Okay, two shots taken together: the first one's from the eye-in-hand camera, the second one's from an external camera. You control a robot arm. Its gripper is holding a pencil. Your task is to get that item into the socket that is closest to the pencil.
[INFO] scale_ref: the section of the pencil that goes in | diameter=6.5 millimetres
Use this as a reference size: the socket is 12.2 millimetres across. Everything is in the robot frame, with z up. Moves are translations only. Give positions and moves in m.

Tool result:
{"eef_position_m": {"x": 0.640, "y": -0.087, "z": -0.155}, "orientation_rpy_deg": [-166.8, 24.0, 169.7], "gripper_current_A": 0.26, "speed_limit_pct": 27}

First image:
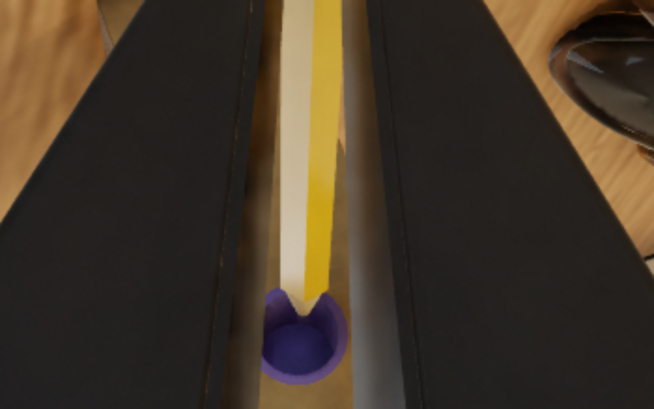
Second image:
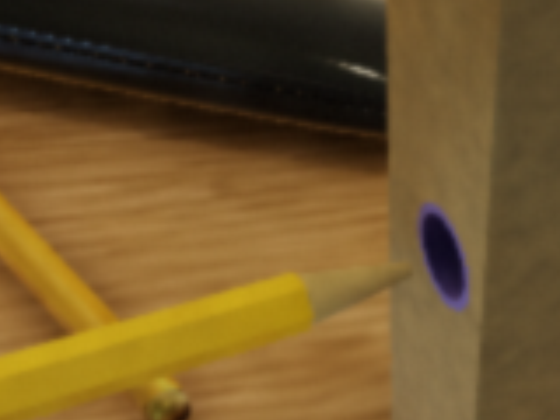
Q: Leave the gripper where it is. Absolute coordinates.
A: {"x": 0.640, "y": -0.087, "z": -0.155}
